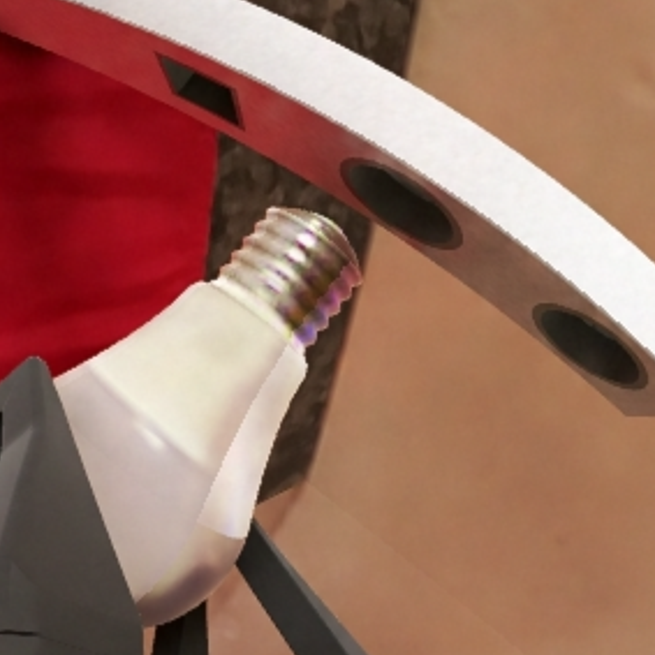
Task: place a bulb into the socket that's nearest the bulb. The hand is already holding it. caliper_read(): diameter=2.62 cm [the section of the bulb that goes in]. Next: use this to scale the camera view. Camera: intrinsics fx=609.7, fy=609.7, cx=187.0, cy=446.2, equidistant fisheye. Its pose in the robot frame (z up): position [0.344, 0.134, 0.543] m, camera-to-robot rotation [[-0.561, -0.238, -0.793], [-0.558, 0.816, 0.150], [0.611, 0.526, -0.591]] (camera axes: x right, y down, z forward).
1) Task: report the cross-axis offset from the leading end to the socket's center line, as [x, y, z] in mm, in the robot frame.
[-7.8, 0.0, 7.2]
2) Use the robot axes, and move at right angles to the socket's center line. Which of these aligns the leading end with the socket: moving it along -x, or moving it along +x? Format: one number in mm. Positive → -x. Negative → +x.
8
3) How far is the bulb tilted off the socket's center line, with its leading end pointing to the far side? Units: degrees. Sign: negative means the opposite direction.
1
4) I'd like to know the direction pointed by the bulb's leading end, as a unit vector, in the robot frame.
[-0.05, -1.00, 0.05]
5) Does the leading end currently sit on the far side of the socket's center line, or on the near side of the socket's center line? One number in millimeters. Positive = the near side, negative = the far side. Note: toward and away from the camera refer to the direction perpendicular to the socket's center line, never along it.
2
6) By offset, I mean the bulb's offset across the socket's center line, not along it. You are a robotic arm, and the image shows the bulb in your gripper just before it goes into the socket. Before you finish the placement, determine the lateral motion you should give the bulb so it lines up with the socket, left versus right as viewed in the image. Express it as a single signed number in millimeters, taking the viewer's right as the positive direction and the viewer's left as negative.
+10 mm
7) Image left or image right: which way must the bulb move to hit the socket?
Image right
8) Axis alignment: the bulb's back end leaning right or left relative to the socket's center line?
Left
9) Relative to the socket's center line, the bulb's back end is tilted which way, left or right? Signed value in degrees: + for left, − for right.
4
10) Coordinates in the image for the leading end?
[330, 226]
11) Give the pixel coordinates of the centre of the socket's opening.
[400, 205]
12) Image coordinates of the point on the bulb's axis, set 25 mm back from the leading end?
[262, 312]
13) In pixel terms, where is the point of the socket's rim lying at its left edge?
[349, 170]
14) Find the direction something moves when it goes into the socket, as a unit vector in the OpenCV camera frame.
[0.56, -0.82, -0.15]
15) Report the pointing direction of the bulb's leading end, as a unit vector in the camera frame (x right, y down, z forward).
[0.61, -0.78, -0.14]
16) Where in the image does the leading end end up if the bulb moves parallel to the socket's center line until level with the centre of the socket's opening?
[364, 176]
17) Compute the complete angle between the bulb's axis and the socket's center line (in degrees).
4
